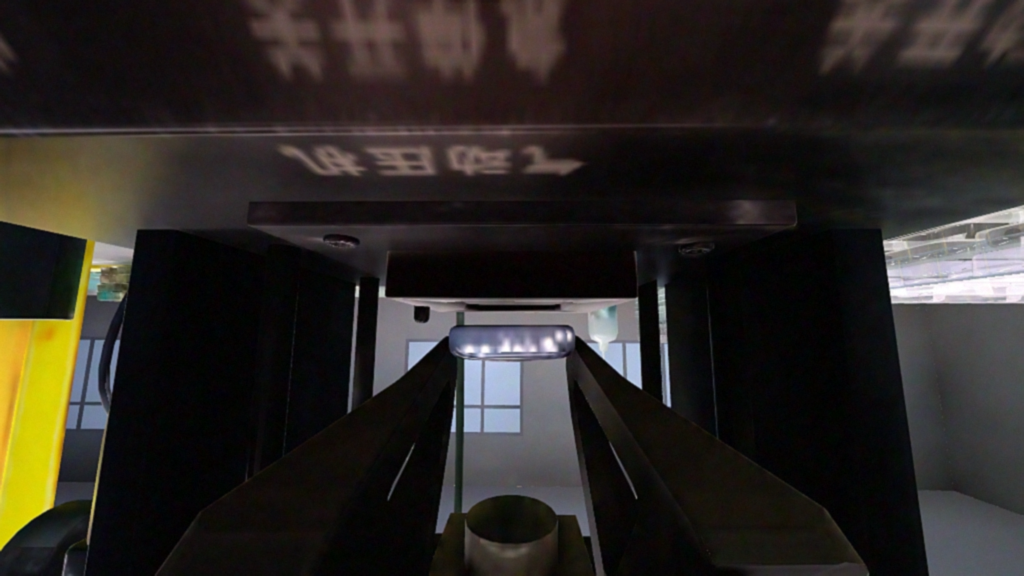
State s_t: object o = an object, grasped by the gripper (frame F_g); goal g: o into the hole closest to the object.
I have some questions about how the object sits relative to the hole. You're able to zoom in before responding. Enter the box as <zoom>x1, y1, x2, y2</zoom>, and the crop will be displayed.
<zoom>340, 80, 700, 440</zoom>
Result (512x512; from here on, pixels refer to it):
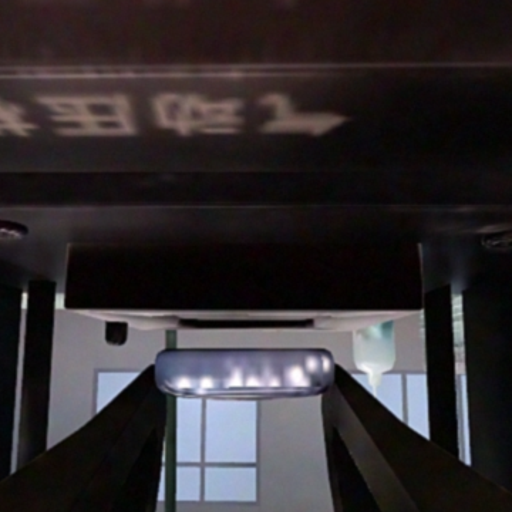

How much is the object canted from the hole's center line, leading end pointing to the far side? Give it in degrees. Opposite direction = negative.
-0.1

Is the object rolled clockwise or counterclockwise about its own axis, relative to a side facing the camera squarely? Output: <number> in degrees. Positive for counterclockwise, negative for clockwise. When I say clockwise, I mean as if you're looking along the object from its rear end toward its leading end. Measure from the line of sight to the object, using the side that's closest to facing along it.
-1.7

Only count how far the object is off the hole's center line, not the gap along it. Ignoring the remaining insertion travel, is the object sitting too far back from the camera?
No.

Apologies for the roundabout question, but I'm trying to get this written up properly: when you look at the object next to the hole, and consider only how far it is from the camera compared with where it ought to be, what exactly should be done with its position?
Move it farther from the camera

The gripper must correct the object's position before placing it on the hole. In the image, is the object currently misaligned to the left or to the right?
To the left

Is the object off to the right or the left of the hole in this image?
The left

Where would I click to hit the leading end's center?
(242, 349)

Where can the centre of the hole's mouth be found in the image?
(245, 322)

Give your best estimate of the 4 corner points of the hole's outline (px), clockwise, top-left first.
(145, 314), (342, 315), (315, 328), (178, 328)

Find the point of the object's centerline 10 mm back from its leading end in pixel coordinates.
(243, 391)

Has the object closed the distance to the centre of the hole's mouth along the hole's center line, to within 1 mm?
No

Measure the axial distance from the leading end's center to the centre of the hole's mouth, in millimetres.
8.4

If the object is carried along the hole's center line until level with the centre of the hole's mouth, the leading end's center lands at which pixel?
(243, 315)
